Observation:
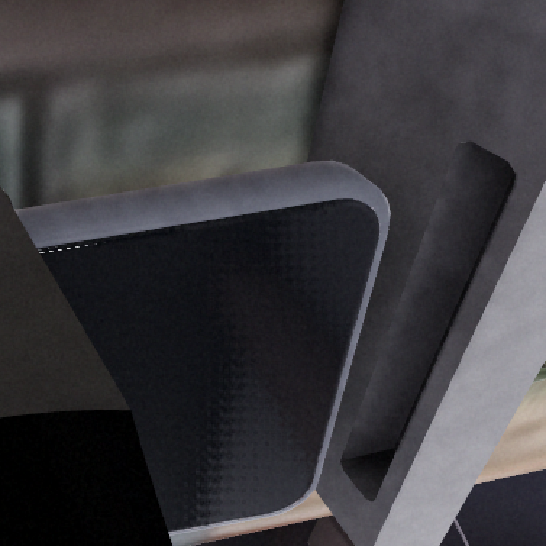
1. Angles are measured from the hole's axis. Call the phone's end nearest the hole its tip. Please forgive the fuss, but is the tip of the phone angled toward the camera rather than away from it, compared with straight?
Yes
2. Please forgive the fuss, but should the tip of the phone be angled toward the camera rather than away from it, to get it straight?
No
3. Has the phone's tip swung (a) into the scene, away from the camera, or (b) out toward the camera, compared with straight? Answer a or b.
b
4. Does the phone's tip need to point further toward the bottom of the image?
No
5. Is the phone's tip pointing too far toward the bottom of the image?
Yes
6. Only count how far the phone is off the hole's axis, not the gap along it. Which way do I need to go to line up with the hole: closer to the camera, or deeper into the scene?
Deeper into the scene.
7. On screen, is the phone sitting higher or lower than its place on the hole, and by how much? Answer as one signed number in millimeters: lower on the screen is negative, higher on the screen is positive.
+1.0 mm
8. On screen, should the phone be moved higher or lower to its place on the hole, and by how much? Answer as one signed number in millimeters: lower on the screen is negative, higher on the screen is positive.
-1.0 mm
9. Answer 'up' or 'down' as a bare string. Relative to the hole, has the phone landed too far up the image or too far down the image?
up
